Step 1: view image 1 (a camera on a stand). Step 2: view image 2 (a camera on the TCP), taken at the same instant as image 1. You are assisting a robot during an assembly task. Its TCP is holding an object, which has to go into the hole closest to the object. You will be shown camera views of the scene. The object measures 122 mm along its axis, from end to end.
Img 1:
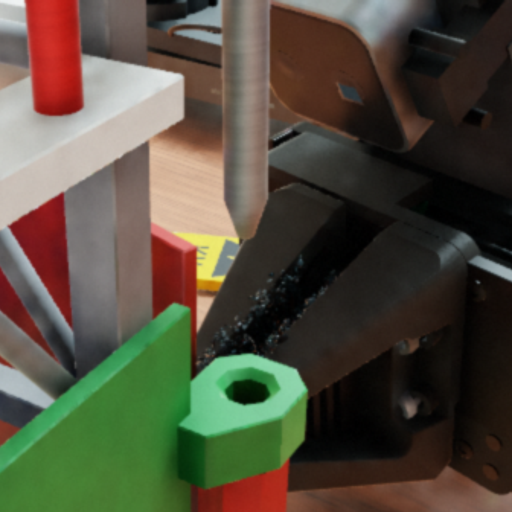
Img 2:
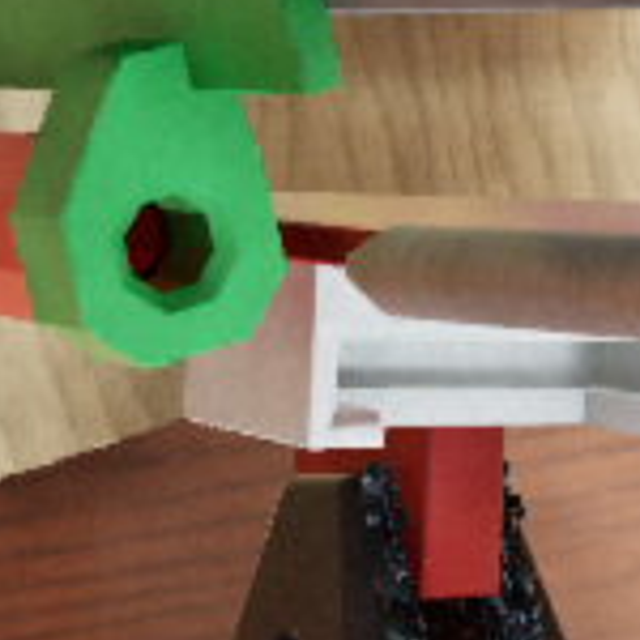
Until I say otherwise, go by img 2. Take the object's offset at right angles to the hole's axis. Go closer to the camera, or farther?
Closer.
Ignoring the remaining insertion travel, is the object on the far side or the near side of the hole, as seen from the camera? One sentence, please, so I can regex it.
It is on the far side.
